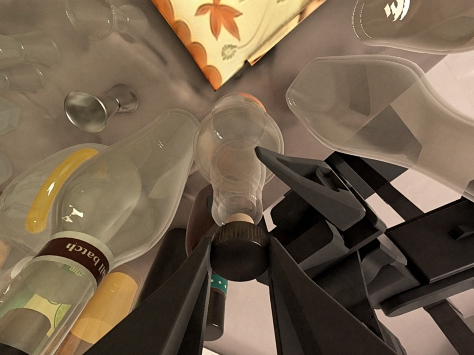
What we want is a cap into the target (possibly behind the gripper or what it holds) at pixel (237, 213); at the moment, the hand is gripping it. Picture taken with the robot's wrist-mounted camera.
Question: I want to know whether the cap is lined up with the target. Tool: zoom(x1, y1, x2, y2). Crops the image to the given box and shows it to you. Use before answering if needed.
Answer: zoom(180, 170, 280, 270)
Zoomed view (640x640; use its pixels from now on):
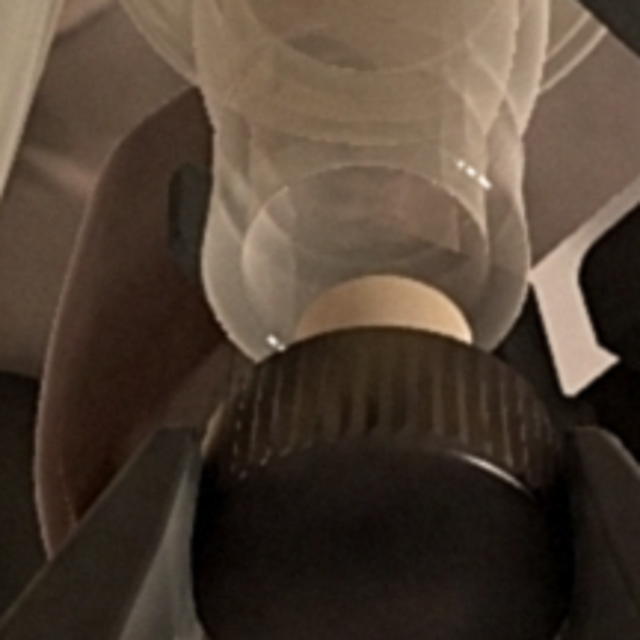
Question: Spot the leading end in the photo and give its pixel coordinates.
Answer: (382, 340)
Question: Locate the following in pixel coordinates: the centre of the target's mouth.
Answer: (365, 275)
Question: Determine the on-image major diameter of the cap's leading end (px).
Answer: 176 px
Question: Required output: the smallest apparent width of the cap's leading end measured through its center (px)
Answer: 138 px
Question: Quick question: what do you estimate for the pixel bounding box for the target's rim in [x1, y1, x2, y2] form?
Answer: [240, 169, 491, 371]
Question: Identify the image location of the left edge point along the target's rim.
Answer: (239, 273)
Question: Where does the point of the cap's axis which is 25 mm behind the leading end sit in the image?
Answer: (381, 565)
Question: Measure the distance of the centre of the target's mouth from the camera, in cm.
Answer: 13.2 cm
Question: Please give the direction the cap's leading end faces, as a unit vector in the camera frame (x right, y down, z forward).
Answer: [0.01, -0.46, 0.89]
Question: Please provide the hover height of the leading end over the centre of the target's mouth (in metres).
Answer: 0.0069 m
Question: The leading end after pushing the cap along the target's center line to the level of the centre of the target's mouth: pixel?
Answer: (382, 290)
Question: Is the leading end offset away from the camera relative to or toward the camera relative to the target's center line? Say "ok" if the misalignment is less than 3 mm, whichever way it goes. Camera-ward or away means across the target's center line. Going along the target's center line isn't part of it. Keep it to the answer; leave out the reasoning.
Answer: ok
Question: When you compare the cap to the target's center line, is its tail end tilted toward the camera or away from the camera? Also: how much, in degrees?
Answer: Toward, 1 degree
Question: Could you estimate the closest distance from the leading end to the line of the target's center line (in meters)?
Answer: 0.0024 m
